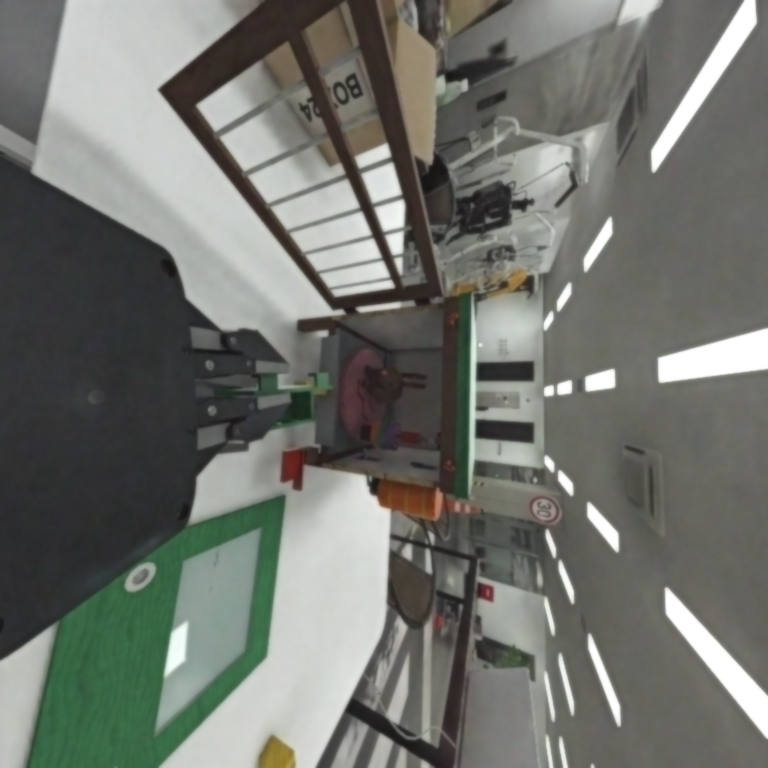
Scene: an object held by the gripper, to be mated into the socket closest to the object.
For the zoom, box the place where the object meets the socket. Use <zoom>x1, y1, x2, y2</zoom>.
<zoom>110, 260, 440, 590</zoom>
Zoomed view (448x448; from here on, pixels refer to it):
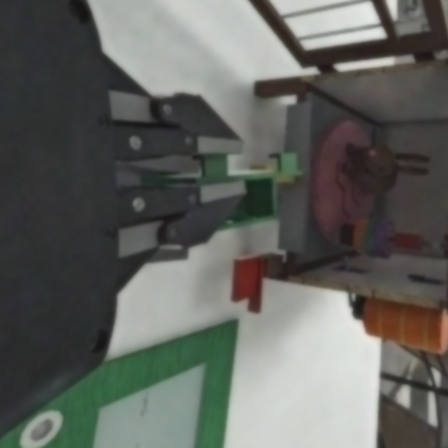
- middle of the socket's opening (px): (118, 196)
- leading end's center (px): (201, 199)
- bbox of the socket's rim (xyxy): [28, 151, 180, 231]
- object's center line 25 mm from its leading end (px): (225, 200)
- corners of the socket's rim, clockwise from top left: (44, 151), (180, 172), (171, 229), (28, 231)
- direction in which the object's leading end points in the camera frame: [-0.83, 0.01, 0.55]
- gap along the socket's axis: 28 mm
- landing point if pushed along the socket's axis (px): (169, 197)
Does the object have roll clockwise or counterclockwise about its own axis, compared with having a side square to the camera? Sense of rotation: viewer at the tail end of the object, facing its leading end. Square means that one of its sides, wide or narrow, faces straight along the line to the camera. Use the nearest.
counterclockwise
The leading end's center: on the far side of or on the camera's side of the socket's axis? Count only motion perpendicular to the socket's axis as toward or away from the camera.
far side
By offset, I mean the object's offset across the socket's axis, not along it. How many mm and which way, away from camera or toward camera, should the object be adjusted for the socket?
30 mm toward the camera.
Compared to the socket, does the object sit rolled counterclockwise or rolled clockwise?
counterclockwise
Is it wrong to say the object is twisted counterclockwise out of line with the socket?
No
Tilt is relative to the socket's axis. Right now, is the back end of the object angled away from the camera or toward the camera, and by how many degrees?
Toward the camera, 10 degrees
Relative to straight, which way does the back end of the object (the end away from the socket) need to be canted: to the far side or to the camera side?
Far side
